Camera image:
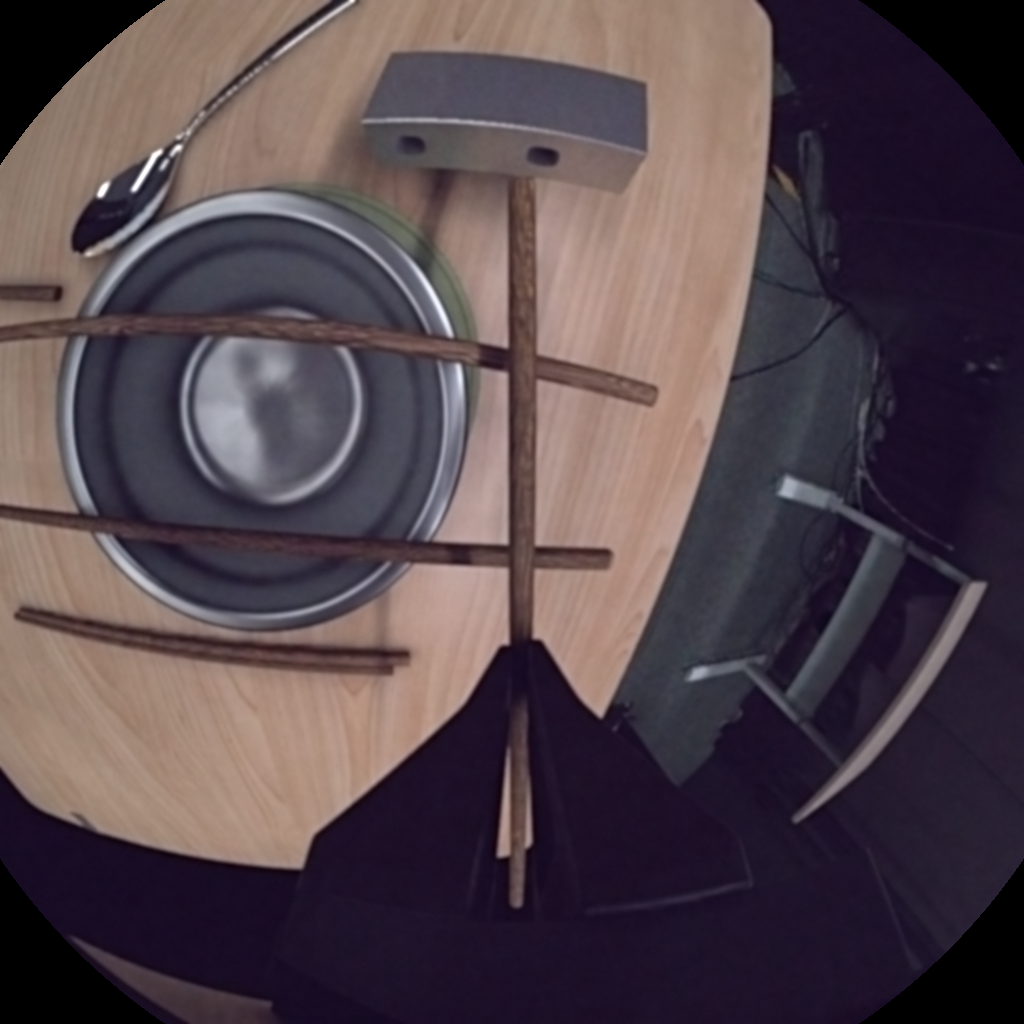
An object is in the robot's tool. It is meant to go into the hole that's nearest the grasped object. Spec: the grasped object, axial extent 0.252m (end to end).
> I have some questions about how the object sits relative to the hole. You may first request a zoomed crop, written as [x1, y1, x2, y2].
[430, 100, 590, 260]
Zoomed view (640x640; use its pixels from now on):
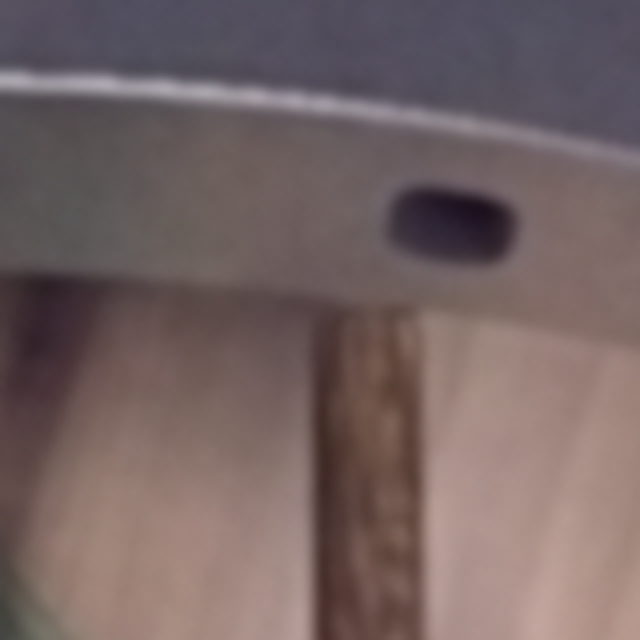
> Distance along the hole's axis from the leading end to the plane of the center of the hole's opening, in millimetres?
11.8 mm
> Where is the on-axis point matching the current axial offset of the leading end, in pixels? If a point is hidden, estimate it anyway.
[434, 347]
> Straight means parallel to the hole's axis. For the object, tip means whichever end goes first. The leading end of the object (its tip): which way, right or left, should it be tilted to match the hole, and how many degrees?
Right, 7°
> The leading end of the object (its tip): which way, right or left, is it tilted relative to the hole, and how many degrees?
Left, 7°
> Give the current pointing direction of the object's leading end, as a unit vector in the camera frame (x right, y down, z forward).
[0.00, -0.99, -0.13]
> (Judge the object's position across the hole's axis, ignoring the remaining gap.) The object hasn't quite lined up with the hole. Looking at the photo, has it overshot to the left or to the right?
It has overshot to the left.
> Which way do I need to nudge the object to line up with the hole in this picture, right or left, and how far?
Right, 4.7 mm
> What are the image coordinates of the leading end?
[366, 333]
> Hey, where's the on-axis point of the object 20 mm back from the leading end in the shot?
[367, 569]
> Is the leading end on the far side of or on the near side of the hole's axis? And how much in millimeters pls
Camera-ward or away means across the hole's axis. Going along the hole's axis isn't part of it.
near side, 0.7 mm
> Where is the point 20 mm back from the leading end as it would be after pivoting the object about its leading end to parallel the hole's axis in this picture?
[329, 569]
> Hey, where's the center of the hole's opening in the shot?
[451, 227]
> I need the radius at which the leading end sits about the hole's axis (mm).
4.7 mm
